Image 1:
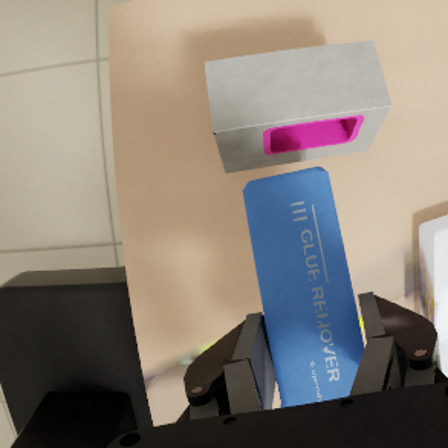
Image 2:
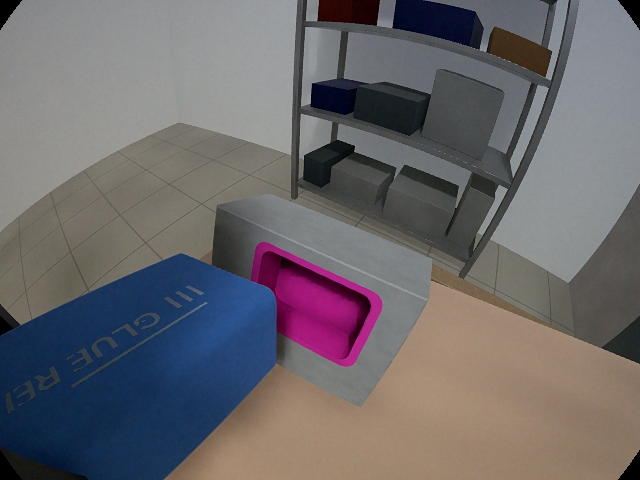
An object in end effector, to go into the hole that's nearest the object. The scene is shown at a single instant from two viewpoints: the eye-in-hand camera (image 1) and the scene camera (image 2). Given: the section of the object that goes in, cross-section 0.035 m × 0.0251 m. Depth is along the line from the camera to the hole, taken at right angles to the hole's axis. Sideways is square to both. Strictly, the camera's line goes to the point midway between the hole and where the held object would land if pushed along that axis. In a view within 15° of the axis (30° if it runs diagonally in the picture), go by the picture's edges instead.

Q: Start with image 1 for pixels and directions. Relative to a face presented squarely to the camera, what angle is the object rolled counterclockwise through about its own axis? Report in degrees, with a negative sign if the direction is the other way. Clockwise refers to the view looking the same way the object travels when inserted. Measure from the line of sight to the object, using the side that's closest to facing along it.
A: 5
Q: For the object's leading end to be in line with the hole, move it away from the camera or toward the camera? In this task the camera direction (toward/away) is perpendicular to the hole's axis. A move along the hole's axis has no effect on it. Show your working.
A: Image 1: leading end at [286, 180], hole at [312, 135]
Image 2: leading end at [228, 305], hole at [304, 308]
Let g be the gap along the axis, d the offset away from image 1's camera, and s the offset to the right in image 1
s ≈ -14.3 mm
In image 1 it looks 15.8 mm out along the axis: 0.93 g + 0.36 d + 0.01 s = 15.8
In image 2 it looks -15.1 mm across the axis (right is positive): 0.48 d + 0.88 s = -15.1
Solving: g = 19.2 mm, d = -5.2 mm
Answer: away
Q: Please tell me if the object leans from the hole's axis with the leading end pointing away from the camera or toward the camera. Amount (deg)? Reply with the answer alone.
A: toward, 1°
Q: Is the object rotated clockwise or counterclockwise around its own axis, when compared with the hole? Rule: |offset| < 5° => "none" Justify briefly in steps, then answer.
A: Across its leading end, its midline runs from [248, 188] to [325, 171]
Matched to the hole, that would run from [247, 186] to [325, 173]
So it's rolled about 10° counterclockwise
Answer: counterclockwise
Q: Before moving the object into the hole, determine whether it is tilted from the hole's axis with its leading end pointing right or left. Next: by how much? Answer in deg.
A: 0°
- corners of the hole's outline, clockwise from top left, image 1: [270, 129], [358, 116], [349, 141], [270, 153]
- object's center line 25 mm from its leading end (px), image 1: [298, 239]
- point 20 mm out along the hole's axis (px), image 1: [321, 178]
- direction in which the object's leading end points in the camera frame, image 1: [-0.19, -0.95, 0.24]
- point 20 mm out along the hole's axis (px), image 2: [269, 343]
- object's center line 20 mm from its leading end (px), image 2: [172, 343]
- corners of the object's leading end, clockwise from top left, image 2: [185, 251], [280, 287], [279, 359], [195, 315]
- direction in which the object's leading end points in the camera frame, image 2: [0.41, -0.27, 0.87]
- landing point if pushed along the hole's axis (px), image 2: [268, 278]
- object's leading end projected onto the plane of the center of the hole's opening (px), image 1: [279, 137]
